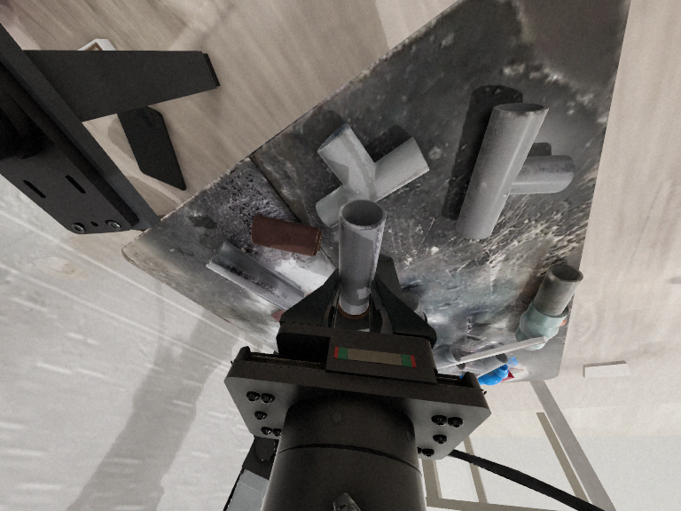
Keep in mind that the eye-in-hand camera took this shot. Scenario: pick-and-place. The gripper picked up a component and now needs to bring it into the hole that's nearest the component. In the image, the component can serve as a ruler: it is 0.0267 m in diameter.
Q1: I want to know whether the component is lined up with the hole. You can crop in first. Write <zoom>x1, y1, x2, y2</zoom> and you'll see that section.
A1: <zoom>270, 210, 400, 340</zoom>
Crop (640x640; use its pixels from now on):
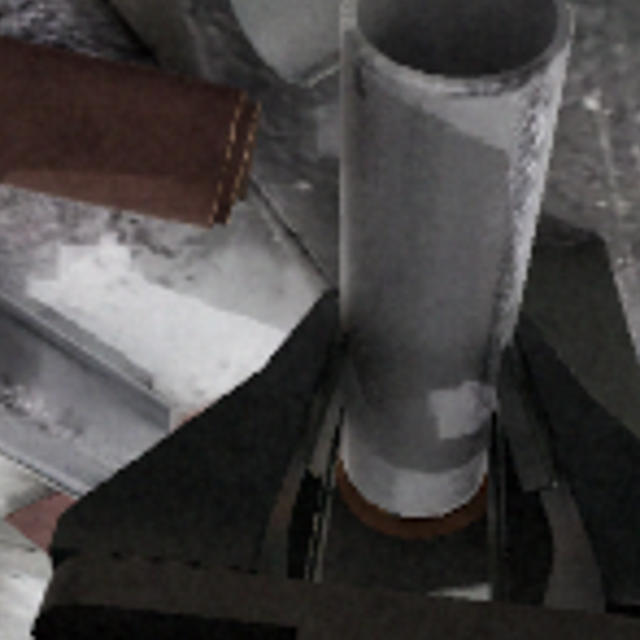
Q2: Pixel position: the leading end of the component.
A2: (415, 449)
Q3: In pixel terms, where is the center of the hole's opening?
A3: (425, 455)
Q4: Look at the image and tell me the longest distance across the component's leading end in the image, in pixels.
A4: 148
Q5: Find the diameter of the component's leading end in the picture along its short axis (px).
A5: 129
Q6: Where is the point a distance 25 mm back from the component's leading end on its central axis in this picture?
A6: (422, 370)
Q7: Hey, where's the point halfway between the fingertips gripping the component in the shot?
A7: (424, 346)
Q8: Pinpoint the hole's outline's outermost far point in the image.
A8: (406, 400)
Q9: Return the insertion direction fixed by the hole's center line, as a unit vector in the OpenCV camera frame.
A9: [0.25, 0.72, 0.65]
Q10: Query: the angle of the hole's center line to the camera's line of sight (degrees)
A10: 37
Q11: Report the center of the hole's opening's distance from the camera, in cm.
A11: 20.9 cm
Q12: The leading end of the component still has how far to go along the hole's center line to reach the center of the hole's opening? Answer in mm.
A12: 8.6 mm
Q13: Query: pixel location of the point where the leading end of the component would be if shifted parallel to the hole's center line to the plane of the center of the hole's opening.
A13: (424, 476)
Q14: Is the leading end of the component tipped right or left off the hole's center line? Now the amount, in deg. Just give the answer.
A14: 13° left
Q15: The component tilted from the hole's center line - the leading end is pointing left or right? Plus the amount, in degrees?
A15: 13° left
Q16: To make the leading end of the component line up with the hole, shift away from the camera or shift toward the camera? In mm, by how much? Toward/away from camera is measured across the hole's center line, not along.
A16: 4.5 mm away
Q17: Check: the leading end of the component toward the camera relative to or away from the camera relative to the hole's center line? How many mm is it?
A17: 4.5 mm toward
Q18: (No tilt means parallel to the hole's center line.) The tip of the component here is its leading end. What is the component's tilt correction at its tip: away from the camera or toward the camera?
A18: The tip needs 9° toward the camera.
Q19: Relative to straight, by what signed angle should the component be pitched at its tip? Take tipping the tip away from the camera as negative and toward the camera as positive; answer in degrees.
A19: +9°
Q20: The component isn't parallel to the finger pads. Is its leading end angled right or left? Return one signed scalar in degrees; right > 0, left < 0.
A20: +1
